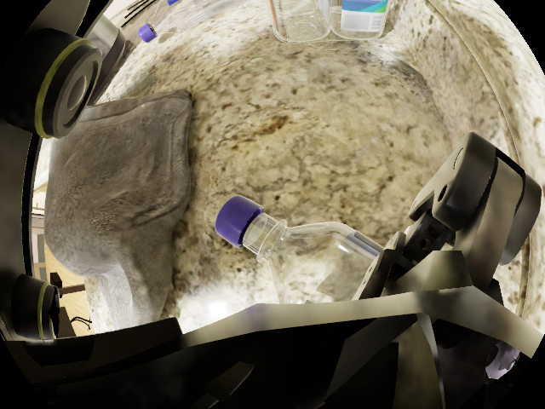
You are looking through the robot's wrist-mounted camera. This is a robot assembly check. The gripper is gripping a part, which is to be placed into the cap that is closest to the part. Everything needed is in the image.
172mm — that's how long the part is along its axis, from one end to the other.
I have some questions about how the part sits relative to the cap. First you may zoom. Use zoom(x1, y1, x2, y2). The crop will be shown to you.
zoom(230, 180, 390, 340)
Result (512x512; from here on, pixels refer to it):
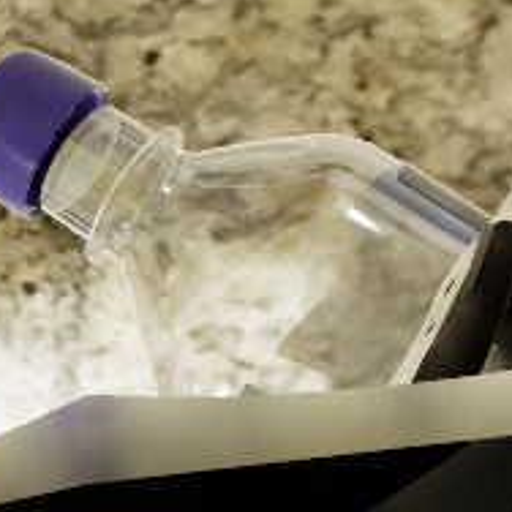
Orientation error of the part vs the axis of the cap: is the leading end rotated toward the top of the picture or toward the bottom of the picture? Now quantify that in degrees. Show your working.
Leading end at (79, 159)
50 mm back along its center line: (291, 292)
If it were straight, that would be at (293, 283)
The difference has a component of 9.2 px toward the bottom of the picture
At about 5.15 px/mm, that's 9.2 / 5.15 = 1.8 mm
Its back end leans asin(1.8 / 50) = 2° that way, so its leading end points toward the top of the picture
Answer: Up, 2 degrees
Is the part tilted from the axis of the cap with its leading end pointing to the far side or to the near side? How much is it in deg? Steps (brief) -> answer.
If it were straight, the part would be seen about 78° from end-on
It's seen about 71° from end-on
Its back end leans 78 - 71 = 7° to the near side, so its leading end points to the far side
Answer: Far side, 7 degrees
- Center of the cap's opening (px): (66, 153)
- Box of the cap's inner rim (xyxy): [25, 90, 105, 214]
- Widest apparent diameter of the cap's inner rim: 143 px
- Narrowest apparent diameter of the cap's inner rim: 34 px
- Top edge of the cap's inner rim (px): (104, 92)
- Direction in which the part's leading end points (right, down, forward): [-0.82, -0.48, 0.32]
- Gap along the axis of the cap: 2.4 mm
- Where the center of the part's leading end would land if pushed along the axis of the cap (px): (69, 153)
